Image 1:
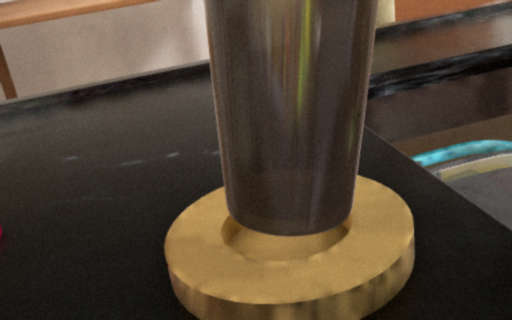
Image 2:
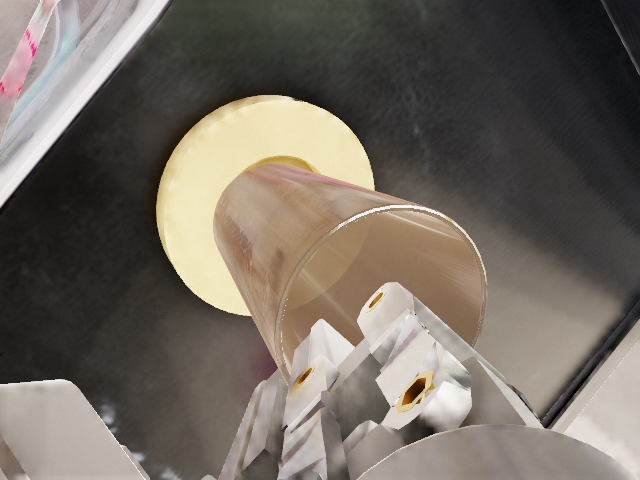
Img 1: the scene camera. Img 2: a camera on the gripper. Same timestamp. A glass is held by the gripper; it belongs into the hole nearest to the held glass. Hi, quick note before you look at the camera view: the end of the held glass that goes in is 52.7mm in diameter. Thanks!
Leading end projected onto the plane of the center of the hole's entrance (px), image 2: [266, 218]
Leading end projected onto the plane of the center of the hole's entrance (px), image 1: [290, 215]
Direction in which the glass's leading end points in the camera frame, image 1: [0.02, 0.92, 0.39]
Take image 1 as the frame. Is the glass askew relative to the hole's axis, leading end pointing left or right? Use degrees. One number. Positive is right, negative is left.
-7
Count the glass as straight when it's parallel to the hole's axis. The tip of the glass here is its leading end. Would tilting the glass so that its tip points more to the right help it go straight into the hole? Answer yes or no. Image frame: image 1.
yes
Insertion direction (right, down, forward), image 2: [-0.44, -0.35, 0.83]
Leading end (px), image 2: [270, 221]
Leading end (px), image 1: [289, 207]
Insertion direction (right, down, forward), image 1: [0.14, 0.90, 0.40]
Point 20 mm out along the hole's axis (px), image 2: [296, 229]
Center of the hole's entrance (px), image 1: [285, 222]
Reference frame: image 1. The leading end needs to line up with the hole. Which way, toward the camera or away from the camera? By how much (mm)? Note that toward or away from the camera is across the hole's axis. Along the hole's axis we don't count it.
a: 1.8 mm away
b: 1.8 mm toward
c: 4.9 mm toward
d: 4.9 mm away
c
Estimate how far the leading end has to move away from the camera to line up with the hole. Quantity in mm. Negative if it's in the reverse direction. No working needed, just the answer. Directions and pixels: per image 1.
-4.9
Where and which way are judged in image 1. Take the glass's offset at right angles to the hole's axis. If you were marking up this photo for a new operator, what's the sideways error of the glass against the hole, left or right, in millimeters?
Right, 2.1 mm
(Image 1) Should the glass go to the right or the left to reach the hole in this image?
The left
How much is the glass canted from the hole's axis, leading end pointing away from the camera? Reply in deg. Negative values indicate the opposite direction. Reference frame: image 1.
-1
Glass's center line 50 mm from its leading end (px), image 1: [290, 89]
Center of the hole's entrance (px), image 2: [277, 214]
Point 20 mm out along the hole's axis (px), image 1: [280, 178]
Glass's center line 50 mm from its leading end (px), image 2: [310, 254]
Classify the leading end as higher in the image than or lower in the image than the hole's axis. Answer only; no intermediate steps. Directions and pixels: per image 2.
Lower
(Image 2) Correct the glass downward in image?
No
